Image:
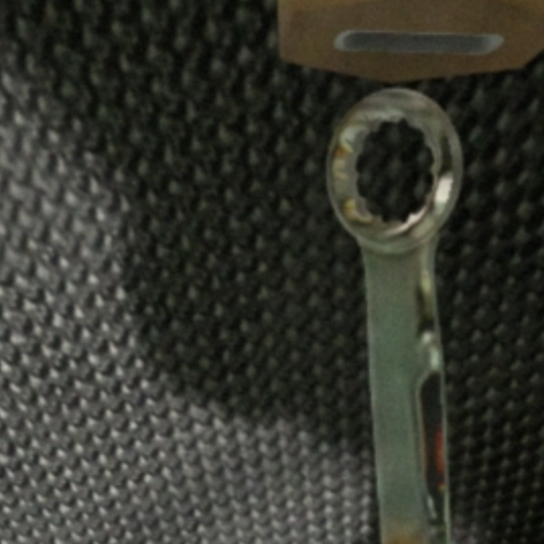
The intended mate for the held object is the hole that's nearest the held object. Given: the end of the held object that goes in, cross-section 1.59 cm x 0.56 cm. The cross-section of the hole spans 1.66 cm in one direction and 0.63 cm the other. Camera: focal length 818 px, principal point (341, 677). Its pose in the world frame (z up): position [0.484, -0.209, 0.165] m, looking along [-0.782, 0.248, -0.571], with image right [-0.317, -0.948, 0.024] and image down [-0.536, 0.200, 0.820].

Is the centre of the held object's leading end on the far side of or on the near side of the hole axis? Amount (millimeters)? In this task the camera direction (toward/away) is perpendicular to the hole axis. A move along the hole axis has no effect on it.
0.2 mm to the far side
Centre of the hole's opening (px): (418, 42)
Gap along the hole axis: 4.1 mm

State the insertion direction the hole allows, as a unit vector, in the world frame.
[0.81, -0.28, -0.52]
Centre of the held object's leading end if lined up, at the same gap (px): (417, 88)
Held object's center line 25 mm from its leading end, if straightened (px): (387, 332)

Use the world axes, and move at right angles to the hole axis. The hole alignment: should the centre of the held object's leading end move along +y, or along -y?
-y
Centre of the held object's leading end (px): (390, 89)

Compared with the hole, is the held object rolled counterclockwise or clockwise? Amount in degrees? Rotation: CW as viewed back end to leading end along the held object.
29.1° counterclockwise

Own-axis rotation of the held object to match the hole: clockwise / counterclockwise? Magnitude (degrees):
29.1° clockwise
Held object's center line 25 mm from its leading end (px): (399, 329)
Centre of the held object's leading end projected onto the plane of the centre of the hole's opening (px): (391, 44)

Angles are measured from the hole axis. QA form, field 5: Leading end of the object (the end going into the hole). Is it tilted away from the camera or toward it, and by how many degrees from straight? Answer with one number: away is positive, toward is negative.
-7.2°

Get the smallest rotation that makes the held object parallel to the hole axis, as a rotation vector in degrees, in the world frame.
[0, 7, -3]

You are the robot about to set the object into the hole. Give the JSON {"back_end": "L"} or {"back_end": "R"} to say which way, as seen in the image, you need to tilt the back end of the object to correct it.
{"back_end": "L"}
